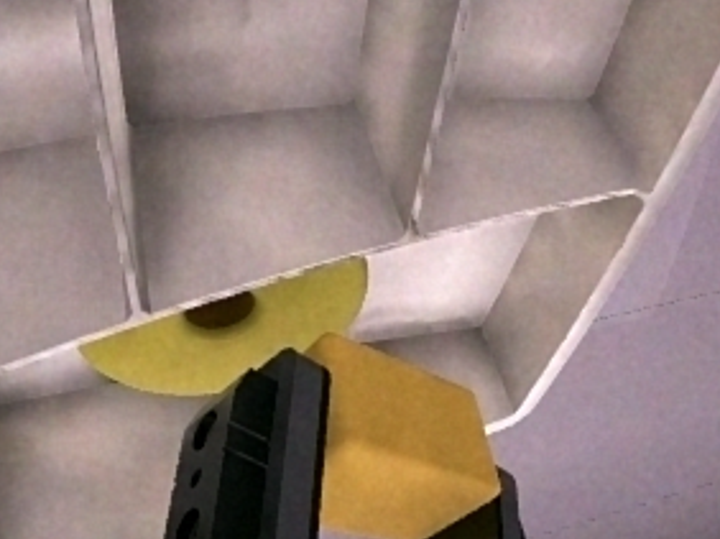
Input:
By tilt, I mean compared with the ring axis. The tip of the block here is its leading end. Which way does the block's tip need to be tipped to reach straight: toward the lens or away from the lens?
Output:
Toward the lens, by 5°.
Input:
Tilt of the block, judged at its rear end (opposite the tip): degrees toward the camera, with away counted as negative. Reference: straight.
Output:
5°
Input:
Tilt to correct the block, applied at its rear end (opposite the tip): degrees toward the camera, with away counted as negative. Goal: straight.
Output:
-5°
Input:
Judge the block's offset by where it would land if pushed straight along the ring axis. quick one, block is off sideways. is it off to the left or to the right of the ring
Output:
to the right
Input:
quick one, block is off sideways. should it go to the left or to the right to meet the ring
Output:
to the left
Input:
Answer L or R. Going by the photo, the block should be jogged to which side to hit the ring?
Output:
L
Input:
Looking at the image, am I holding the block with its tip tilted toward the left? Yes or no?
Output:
No
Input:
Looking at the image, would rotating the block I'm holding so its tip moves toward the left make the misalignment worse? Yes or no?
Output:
No
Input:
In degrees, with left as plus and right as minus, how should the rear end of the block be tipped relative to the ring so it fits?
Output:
-5°
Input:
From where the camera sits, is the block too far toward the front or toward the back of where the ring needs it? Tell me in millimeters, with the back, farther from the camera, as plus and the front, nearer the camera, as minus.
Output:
-11 mm
